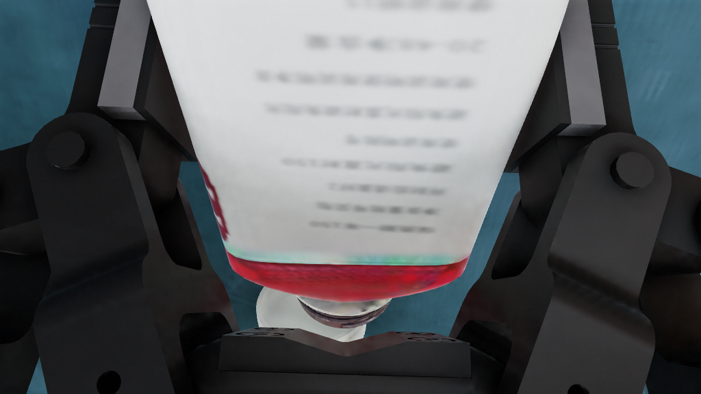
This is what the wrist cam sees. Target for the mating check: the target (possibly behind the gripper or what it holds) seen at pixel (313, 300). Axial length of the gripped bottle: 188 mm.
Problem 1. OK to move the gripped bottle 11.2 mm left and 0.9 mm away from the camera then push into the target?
Not yet. Swing the gripped bottle's tail end 14.0 deg away from the camera, pivoting on its leading end. Then make that move, and slide it straight in.
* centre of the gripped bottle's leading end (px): (343, 284)
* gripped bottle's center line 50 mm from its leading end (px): (347, 183)
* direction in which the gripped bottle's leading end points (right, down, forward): [-0.03, 0.71, 0.70]
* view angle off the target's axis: 44.9 deg
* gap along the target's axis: 9.0 mm
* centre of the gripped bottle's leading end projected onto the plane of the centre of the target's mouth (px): (342, 302)
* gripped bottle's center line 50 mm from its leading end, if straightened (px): (350, 159)
